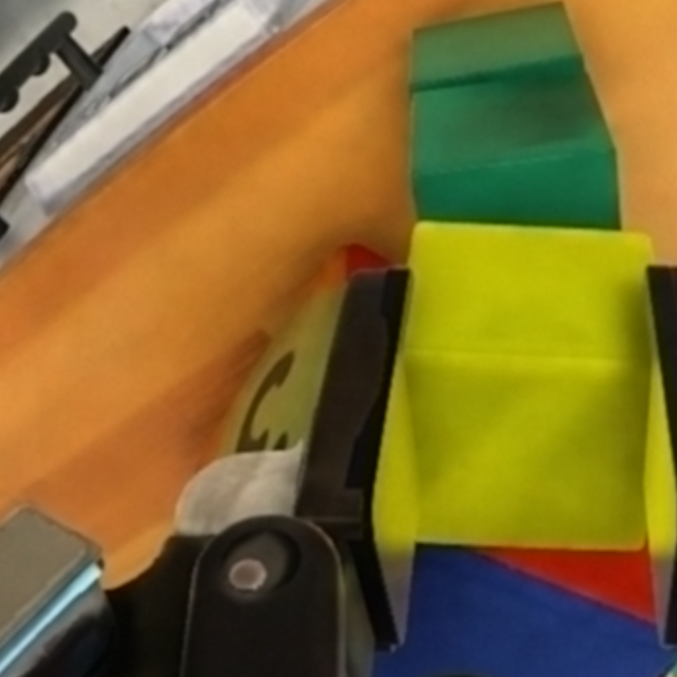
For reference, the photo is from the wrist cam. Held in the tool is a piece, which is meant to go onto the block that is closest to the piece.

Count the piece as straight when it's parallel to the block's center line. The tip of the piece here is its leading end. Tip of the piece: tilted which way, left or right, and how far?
5° to the right

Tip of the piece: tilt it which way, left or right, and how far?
5° to the left

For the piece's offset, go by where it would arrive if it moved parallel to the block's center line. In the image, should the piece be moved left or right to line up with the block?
Right

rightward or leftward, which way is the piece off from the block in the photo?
leftward

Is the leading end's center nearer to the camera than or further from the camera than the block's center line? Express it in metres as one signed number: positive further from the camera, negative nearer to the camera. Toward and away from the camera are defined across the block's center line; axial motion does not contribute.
-0.0005

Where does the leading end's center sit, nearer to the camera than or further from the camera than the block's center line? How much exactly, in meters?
nearer, 0.0005 m

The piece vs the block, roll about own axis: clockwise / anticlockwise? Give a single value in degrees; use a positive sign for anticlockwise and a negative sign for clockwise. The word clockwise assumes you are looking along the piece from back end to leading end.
-8

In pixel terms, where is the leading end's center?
(528, 319)

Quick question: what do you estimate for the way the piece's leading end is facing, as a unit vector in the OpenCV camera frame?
[0.00, -0.55, 0.84]

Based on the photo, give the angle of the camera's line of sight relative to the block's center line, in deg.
32°

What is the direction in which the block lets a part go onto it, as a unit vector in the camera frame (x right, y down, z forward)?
[-0.09, -0.53, 0.84]

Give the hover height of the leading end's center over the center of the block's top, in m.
0.0182 m

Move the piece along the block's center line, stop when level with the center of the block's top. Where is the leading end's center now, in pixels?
(518, 247)

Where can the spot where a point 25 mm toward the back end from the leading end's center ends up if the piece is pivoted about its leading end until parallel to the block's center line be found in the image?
(546, 449)

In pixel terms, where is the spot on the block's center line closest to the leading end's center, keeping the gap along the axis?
(534, 322)

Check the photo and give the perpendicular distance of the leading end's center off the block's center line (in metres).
0.0009 m
